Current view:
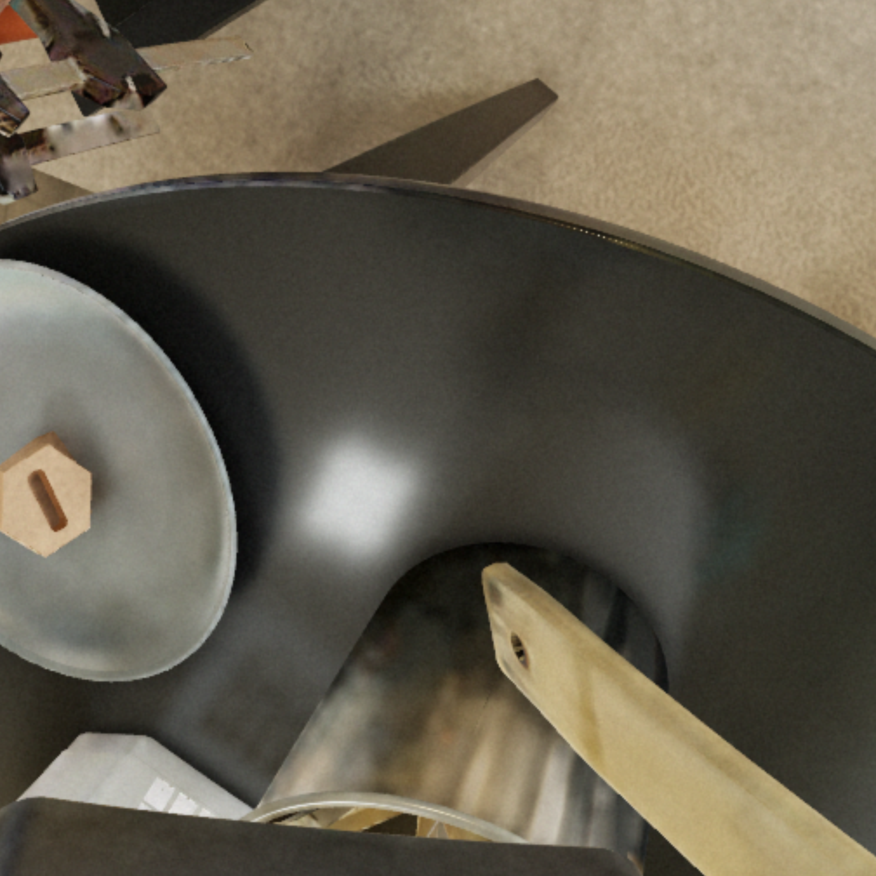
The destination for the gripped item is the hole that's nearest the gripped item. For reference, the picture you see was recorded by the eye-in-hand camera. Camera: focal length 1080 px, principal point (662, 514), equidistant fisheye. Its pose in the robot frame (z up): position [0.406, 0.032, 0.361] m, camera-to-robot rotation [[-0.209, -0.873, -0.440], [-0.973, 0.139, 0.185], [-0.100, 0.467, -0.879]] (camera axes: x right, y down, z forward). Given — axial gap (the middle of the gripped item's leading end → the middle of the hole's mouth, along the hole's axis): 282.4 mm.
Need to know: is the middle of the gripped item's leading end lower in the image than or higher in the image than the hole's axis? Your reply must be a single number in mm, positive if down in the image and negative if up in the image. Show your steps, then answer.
Leading end at (498, 612), hole at (47, 500)
Gap along the axis ≈ 282.4 mm
Pushed straight in, it lands at (46, 499)
Its miss has a component of 1.3 px up in the image
Scale that way ≈ 2.4 px/mm
Offset = 1.3 / 2.4 = 0.5 mm
Answer: -0.5

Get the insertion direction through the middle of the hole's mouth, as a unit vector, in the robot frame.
[-0.02, 0.86, -0.51]

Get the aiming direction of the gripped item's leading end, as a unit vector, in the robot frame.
[0.00, 0.59, -0.81]

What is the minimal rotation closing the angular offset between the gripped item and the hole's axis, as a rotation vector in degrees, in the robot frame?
[23, 1, 1]

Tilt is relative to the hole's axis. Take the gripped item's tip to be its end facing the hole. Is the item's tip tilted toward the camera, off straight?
No.

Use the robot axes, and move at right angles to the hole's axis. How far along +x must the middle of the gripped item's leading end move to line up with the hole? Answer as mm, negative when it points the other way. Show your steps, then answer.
Move down in the image ≈ 0.5 mm, along [-0.75, 0.32, 0.58]
Move farther from the camera ≈ 0.5 mm, along [-0.66, -0.39, -0.64]
x: 0.5 × -0.75 + 0.5 × -0.66 = -0.7 mm
Answer: -0.7

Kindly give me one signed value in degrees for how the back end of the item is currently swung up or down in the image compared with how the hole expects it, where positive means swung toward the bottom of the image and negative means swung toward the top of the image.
+16°

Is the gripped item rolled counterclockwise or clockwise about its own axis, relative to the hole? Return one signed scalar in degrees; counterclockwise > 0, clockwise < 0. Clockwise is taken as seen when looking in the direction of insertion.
-11

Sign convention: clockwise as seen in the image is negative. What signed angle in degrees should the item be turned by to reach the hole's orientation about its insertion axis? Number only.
11

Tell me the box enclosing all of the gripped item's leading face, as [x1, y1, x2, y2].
[479, 561, 516, 661]

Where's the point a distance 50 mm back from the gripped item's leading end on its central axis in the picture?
(605, 719)

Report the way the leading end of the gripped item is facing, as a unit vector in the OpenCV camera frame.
[-0.49, -0.29, 0.82]

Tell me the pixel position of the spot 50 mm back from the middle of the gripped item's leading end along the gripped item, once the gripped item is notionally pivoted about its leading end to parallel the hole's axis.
(688, 655)
